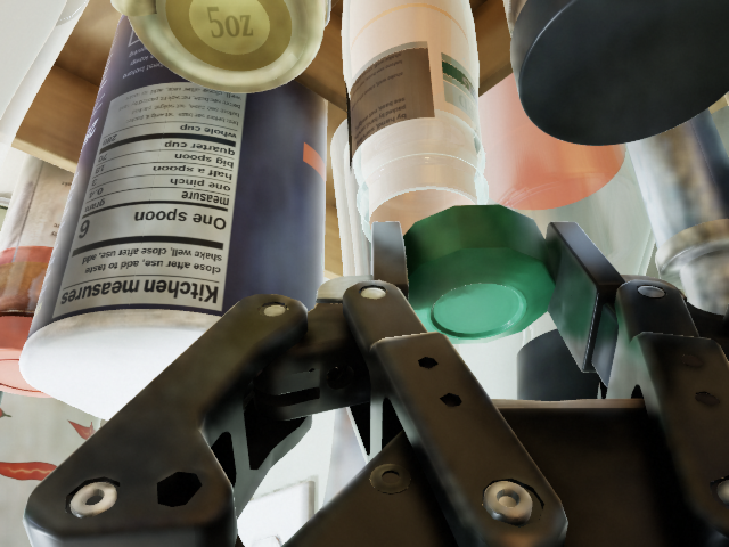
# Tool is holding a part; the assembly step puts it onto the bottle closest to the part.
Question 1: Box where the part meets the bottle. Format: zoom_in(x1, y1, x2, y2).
zoom_in(350, 110, 670, 430)
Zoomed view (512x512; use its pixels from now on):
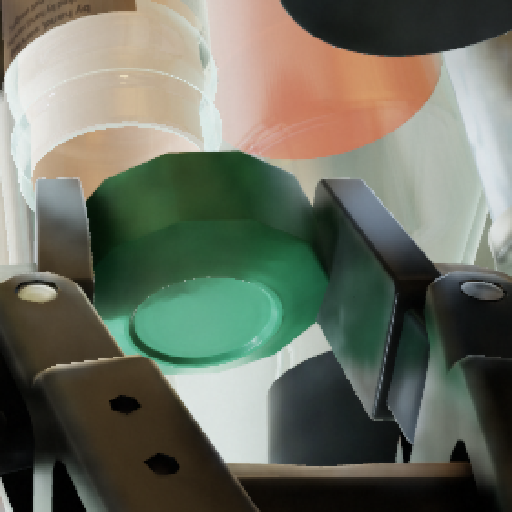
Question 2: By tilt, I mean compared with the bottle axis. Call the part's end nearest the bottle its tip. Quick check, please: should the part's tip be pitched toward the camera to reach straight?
Yes
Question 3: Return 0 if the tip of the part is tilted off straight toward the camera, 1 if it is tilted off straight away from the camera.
1
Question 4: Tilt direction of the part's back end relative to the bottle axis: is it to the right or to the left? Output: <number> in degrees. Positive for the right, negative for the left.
+2
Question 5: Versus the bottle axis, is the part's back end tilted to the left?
No
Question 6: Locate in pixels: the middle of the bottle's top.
[119, 183]
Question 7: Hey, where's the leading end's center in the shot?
[188, 238]
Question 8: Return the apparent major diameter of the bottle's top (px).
201
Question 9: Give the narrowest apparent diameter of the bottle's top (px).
115
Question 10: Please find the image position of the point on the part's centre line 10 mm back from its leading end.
[196, 285]
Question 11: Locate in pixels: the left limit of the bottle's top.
[19, 194]
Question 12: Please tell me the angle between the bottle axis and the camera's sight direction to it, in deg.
55
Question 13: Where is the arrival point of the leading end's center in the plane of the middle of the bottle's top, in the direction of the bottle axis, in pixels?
[181, 176]
